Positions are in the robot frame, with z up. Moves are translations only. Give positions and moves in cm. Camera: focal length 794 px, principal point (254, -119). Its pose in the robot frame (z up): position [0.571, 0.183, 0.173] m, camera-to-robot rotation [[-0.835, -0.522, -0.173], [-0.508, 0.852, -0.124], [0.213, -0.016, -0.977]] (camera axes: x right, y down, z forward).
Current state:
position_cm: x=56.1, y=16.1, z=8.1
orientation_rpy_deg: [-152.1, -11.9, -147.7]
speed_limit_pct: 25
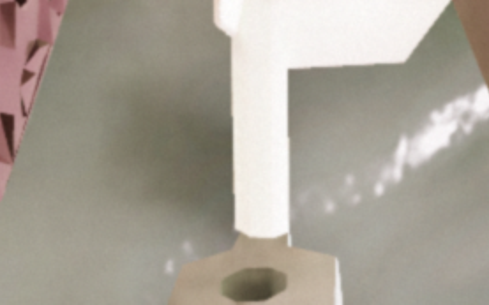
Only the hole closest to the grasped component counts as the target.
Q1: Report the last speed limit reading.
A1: 25%
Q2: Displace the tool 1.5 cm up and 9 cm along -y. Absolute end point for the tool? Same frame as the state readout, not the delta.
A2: x=56.1, y=7.1, z=9.6
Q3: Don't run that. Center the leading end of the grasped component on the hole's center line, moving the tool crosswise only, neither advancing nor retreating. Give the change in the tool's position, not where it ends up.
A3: x=0.1, y=0.1, z=0.0
